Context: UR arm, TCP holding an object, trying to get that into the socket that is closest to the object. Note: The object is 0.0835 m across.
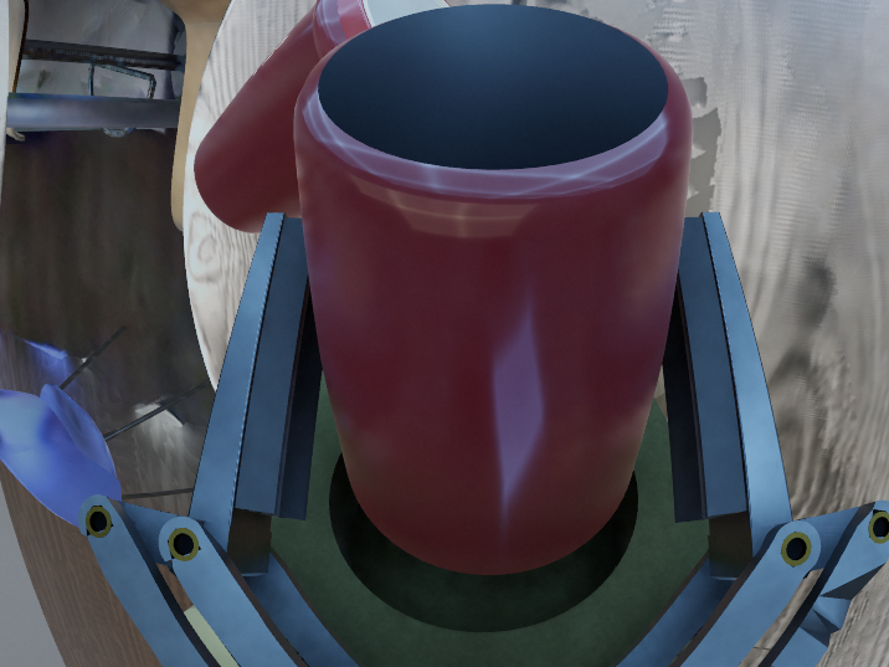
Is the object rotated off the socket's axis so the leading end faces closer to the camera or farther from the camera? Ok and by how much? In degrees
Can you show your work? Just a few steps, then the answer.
If it were straight, the object would be seen about 35° from end-on
It's seen about 27° from end-on
Its tail end leans 35 - 27 = 8° closer to the camera, so its leading end points farther from the camera
=> Farther, 8 degrees
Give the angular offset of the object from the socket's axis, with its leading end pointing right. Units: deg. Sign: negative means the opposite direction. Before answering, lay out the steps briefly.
Leading end at (490, 434)
50 mm back along its center line: (491, 330)
If it were straight, that would be at (490, 308)
The difference has a component of 1.0 px right
At about 4.5 px/mm, that's 1.0 / 4.5 = 0.2 mm
Its tail end leans asin(0.2 / 50) = 0° that way
=> 0
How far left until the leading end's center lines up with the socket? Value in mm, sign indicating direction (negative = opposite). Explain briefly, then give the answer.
Leading end at (490, 434), socket at (483, 486)
Gap along the axis ≈ 8.9 mm
Pushed straight in, it lands at (490, 451)
Its miss has a component of 6.3 px right
Scale that way ≈ 3.47 px/mm
Offset = 6.3 / 3.47 = 1.8 mm
=> +1.8
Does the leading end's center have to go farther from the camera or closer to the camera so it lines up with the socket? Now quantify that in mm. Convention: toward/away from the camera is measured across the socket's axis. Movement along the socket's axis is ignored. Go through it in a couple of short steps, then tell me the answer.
Leading end at (490, 434), socket at (483, 486)
Gap along the axis ≈ 8.9 mm
Pushed straight in, it lands at (490, 451)
Its miss has a component of 35.5 px farther from the camera
Scale that way ≈ 2.84 px/mm
Offset = 35.5 / 2.84 = 12.5 mm
=> Closer, 12.5 mm
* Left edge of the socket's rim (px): (331, 480)
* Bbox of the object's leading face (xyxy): [344, 321, 634, 574]
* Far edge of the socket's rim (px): (484, 373)
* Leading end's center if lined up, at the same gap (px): (483, 471)
